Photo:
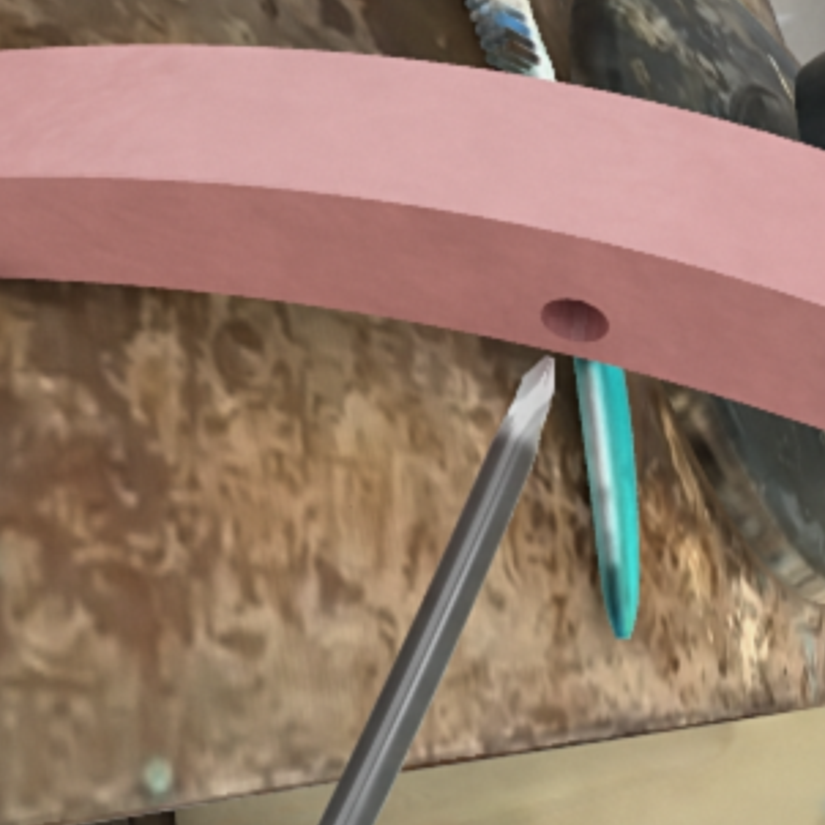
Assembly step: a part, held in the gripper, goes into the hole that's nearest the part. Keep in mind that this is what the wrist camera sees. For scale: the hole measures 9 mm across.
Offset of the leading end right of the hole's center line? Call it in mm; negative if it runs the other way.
-2.3
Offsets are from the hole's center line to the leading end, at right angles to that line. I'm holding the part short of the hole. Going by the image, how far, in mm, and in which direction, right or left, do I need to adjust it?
2.3 mm, right
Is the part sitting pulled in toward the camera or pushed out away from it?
Pulled in toward the camera, 4.1 mm.
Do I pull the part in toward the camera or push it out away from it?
Push it out away from the camera, 4.1 mm.
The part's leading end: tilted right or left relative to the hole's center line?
Right
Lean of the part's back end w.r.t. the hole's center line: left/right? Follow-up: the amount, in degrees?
Left, 10°
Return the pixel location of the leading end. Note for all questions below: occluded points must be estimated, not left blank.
(550, 358)
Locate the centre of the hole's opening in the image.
(574, 320)
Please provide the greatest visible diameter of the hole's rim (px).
71 px
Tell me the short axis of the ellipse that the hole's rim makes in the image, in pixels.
41 px
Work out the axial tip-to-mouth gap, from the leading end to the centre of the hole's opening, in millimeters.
9.8 mm
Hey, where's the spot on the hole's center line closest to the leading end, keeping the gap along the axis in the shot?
(565, 381)
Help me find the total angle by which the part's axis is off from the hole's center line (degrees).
10°
